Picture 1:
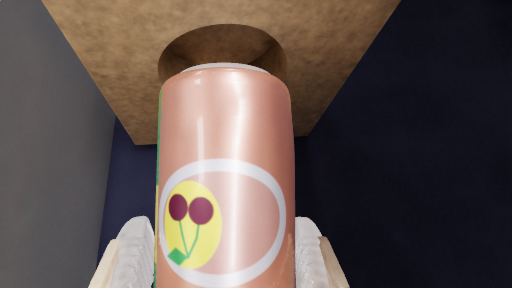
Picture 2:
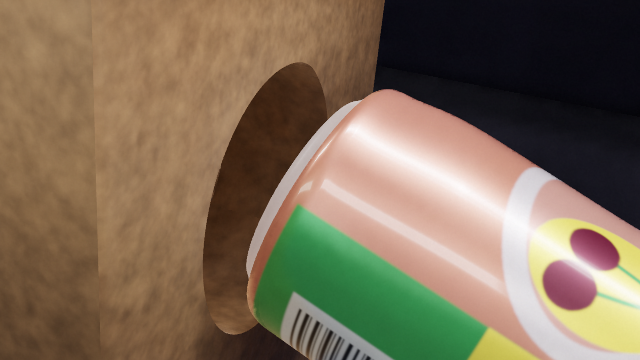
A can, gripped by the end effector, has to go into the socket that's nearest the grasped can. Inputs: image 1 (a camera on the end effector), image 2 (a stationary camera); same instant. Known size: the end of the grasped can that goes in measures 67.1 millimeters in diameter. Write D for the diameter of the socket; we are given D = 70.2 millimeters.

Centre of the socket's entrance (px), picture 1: x=225, y=75
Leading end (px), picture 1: x=227, y=83
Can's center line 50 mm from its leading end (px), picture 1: x=227, y=179
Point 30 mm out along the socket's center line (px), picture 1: x=229, y=123
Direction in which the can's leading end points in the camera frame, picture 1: [-0.01, -0.99, 0.13]
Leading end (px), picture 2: x=308, y=190
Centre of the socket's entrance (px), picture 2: x=275, y=199
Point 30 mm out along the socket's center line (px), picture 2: x=386, y=228
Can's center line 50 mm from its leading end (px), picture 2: x=484, y=302
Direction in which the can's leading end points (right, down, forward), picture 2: [-0.82, -0.52, 0.24]
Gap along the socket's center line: 9 mm
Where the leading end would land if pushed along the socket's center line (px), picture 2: x=276, y=182
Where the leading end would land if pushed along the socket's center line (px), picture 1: x=225, y=70

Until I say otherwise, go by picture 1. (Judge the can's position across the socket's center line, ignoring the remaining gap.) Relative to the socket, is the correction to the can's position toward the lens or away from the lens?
Away from the lens

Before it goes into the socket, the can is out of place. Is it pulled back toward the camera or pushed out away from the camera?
Pulled back

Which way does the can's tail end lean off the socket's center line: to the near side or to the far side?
Far side

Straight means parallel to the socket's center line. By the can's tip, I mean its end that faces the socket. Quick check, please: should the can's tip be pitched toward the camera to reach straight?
No

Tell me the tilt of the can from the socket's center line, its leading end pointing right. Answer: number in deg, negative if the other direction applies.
5

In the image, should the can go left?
Yes

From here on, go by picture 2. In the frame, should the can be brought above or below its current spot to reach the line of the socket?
Below

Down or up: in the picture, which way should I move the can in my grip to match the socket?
down
